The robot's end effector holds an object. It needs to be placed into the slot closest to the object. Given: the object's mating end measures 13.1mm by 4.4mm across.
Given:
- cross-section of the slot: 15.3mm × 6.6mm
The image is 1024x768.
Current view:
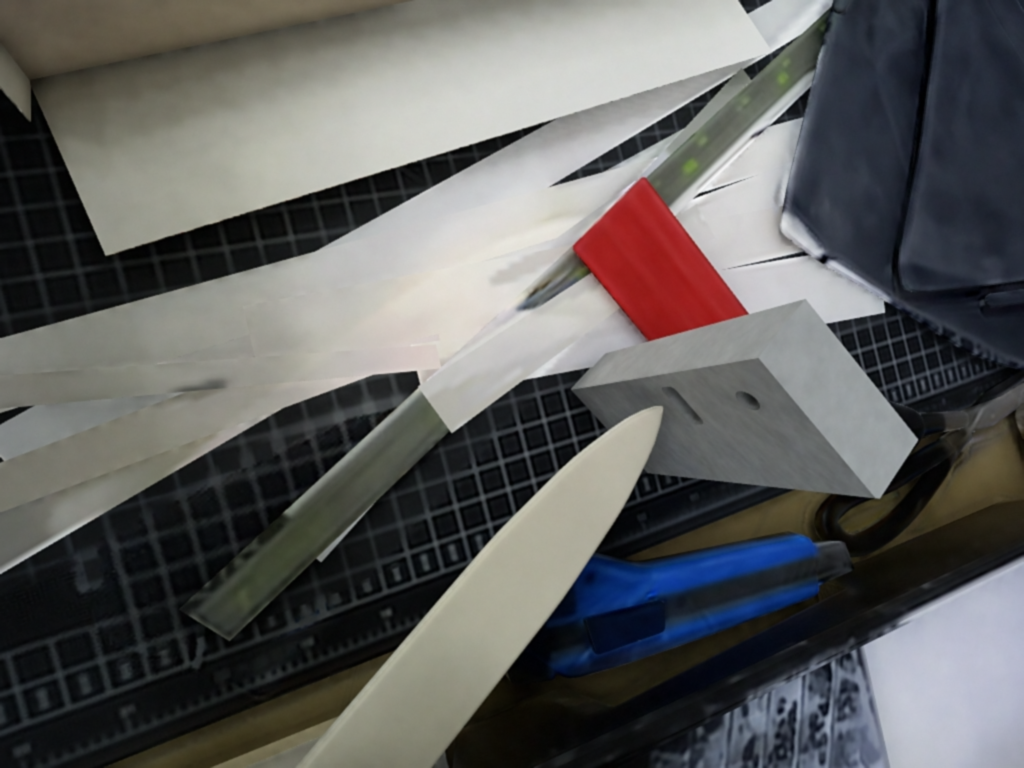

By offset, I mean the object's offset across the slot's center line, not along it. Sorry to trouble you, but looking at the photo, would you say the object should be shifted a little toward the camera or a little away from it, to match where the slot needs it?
toward
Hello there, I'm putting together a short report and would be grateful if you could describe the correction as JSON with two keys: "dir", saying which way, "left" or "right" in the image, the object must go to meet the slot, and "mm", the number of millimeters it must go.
{"dir": "right", "mm": 5}
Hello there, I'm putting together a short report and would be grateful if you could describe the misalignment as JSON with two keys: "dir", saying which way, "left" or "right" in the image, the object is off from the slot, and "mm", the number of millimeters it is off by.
{"dir": "left", "mm": 5}
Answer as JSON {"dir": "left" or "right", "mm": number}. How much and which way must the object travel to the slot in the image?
{"dir": "right", "mm": 5}
